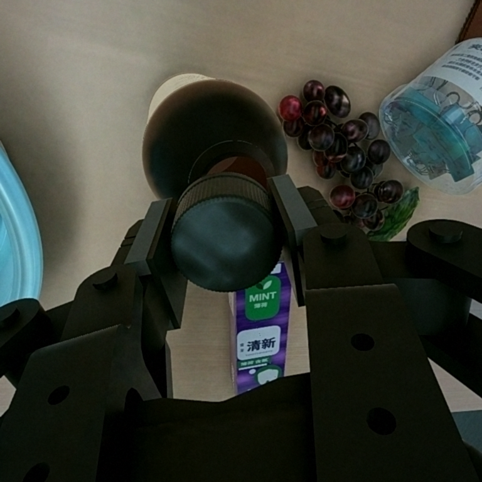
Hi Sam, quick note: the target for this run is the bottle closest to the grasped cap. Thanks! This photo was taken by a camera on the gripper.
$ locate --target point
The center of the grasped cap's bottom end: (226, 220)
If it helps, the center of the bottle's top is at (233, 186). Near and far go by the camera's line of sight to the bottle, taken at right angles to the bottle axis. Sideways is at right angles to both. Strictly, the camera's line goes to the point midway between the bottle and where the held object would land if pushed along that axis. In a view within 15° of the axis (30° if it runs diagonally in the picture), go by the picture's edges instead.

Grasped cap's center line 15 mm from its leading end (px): (226, 244)
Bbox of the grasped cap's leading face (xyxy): [175, 171, 275, 262]
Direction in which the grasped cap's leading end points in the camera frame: [-0.05, -0.49, 0.87]
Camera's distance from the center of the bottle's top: 12.2 cm
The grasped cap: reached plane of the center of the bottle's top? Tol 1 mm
No
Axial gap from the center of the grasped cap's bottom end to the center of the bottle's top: 0.0207 m
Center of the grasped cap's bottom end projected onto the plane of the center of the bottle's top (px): (215, 196)
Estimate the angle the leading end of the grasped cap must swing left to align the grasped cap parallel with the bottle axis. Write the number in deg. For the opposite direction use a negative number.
10
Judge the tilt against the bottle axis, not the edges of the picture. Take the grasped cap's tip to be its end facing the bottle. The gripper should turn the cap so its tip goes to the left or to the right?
So the tip goes to the left.
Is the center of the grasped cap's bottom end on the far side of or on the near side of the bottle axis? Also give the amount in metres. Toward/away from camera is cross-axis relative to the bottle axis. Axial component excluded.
Far side, 0.0003 m
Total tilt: 10°
